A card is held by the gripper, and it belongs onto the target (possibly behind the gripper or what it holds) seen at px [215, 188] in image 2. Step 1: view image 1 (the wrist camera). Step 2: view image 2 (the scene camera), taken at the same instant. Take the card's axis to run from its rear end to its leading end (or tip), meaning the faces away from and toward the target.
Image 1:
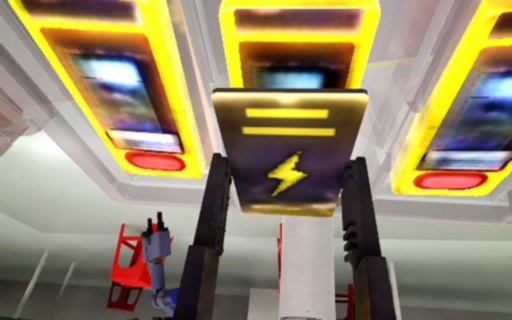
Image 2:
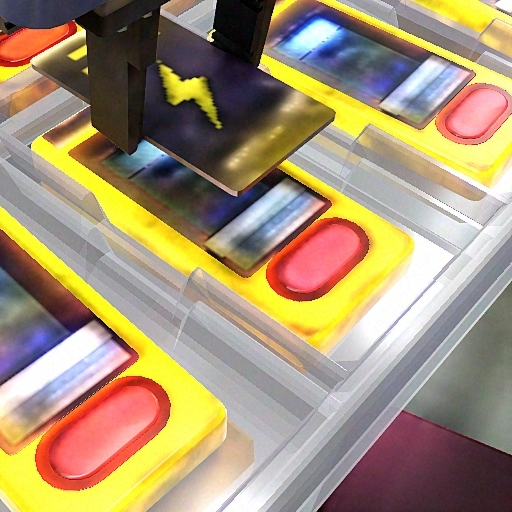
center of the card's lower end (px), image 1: (287, 167)
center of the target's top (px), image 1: (291, 127)
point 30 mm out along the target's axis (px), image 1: (288, 176)
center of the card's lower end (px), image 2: (180, 91)
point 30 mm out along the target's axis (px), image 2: (215, 120)
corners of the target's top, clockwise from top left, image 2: (24, 142), (143, 69), (422, 239), (311, 348)
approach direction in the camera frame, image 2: [-0.04, 0.65, 0.76]
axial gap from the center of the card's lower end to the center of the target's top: 34 mm
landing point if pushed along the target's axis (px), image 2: (183, 170)
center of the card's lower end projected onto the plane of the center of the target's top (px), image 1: (290, 107)

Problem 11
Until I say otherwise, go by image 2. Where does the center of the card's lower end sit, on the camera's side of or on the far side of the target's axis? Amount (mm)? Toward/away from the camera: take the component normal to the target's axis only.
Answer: far side, 9 mm

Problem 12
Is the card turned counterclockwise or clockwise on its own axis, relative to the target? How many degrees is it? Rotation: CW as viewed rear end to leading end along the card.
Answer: counterclockwise, 1 degree

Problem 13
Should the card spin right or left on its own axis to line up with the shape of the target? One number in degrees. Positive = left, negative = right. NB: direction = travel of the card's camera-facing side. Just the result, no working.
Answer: +1
